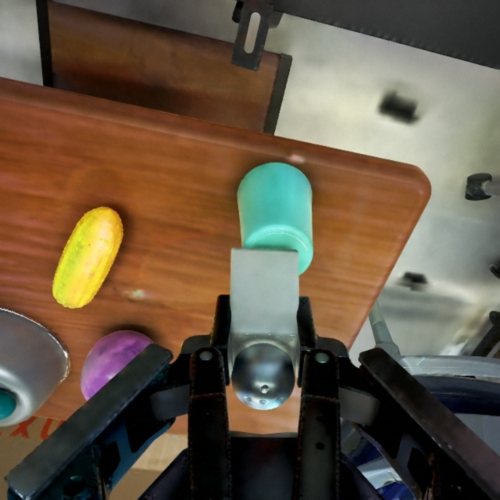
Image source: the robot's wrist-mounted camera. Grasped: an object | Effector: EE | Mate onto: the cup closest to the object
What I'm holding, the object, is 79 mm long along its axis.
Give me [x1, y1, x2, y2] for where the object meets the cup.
[130, 150, 390, 410]
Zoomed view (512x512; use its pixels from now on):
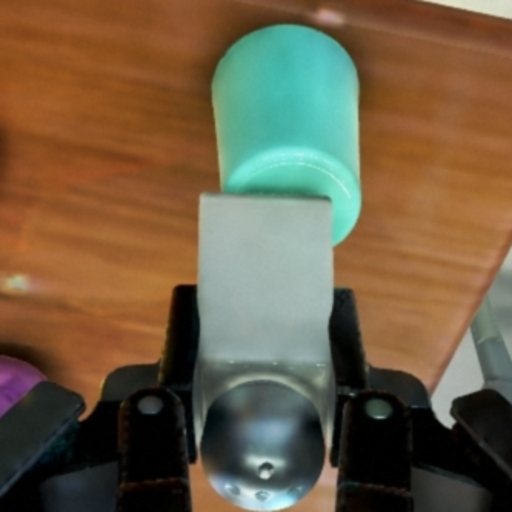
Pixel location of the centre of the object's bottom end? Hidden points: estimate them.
(263, 243)
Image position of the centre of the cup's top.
(291, 209)
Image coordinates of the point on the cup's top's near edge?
(290, 150)
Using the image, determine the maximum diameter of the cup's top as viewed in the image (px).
137 px
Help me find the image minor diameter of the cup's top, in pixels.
109 px
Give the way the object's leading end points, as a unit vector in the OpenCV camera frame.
[0.03, -0.57, 0.82]
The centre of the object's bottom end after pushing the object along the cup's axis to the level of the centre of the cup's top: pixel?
(263, 232)
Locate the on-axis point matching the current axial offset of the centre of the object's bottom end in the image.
(292, 220)
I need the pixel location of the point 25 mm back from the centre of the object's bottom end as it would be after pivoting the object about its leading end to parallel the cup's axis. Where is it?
(264, 307)
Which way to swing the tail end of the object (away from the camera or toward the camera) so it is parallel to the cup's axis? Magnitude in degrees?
Away, 1°
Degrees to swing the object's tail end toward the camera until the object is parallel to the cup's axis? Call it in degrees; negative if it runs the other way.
-1
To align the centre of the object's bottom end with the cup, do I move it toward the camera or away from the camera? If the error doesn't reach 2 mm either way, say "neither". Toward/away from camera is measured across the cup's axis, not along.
Toward
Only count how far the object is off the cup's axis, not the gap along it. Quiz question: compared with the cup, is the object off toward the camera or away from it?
Away from it
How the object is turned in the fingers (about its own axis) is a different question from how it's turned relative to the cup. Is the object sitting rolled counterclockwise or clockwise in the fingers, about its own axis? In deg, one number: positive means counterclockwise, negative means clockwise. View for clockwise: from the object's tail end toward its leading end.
-2
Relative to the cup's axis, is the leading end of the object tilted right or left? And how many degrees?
0°
